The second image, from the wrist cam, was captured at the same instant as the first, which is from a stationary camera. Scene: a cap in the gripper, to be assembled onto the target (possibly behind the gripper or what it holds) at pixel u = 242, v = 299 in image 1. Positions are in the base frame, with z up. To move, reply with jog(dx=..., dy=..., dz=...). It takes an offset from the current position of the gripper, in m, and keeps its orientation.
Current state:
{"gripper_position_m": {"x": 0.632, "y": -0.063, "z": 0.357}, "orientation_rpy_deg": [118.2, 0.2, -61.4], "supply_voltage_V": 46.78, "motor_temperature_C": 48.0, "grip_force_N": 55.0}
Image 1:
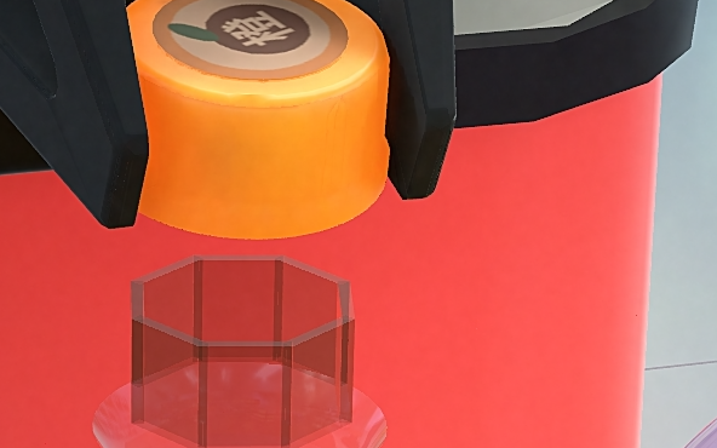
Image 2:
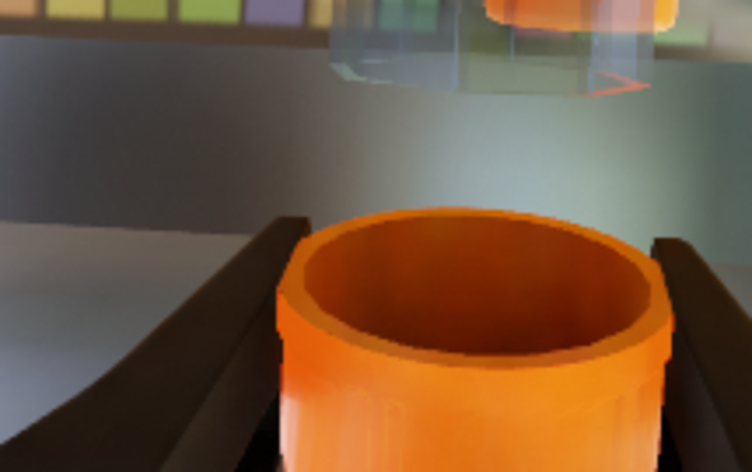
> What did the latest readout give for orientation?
[118.2, 0.2, -61.4]
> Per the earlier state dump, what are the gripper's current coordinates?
{"x": 0.632, "y": -0.063, "z": 0.357}
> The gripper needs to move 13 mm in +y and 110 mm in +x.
jog(dx=0.110, dy=0.013, dz=0.000)
